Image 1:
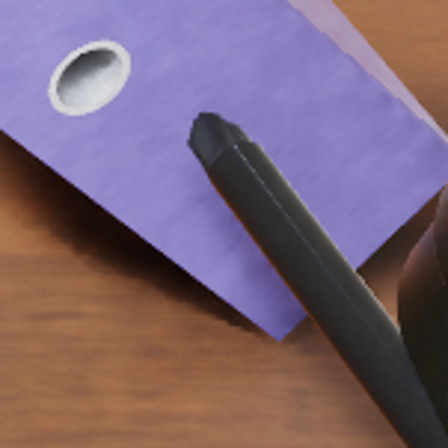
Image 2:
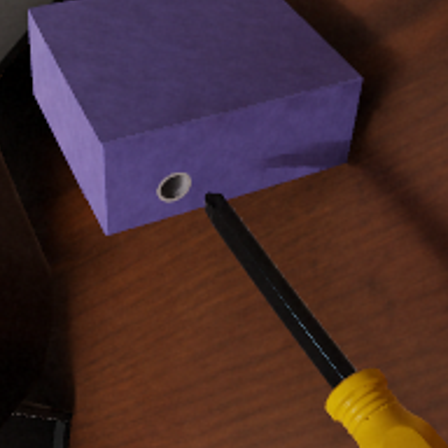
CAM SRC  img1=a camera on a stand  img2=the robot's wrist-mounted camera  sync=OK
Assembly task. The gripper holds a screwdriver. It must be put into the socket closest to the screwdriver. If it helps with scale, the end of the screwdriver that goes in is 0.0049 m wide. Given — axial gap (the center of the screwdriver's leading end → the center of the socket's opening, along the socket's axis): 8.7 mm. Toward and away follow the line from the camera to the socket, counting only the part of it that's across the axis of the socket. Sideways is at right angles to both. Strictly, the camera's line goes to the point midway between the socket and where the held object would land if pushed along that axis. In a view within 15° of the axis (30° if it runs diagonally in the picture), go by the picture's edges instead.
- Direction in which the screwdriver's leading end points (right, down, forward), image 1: [-0.46, -0.65, 0.61]
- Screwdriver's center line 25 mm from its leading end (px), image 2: [276, 290]
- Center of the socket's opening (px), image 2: [174, 187]
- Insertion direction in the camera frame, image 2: [-0.57, -0.55, 0.61]
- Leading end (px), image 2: [207, 194]
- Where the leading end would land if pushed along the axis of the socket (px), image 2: [187, 165]
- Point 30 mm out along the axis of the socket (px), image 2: [247, 296]
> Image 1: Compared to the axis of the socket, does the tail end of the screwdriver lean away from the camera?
Yes
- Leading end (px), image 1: [200, 117]
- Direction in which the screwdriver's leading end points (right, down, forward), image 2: [-0.59, -0.57, 0.58]
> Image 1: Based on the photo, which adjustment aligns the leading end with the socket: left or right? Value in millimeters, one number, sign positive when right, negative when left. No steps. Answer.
-5.0
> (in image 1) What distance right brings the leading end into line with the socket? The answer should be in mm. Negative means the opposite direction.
-5.0
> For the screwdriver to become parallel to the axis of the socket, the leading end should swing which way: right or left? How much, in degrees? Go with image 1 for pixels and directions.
1° left
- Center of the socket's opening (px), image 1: [89, 78]
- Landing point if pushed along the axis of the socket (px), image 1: [148, 52]
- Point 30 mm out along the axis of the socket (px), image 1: [271, 312]
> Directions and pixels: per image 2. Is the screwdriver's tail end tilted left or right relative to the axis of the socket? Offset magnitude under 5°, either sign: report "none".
none
